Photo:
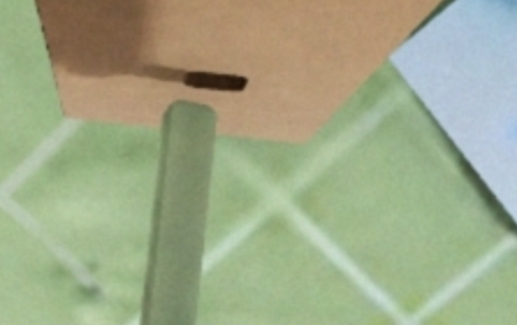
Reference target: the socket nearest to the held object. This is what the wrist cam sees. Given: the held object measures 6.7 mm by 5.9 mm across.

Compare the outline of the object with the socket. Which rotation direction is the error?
Clockwise

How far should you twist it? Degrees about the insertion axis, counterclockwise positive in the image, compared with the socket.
+12

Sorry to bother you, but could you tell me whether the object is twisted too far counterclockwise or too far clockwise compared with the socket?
Clockwise

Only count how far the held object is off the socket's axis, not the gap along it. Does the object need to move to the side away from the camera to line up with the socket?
Yes

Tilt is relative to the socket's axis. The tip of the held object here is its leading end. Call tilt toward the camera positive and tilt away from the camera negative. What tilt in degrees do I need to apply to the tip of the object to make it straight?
+11°

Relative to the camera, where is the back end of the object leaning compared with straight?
Toward the camera

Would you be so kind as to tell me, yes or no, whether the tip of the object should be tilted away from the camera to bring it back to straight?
No

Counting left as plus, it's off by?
2.9 mm

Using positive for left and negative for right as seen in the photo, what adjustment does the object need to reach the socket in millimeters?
-2.9 mm
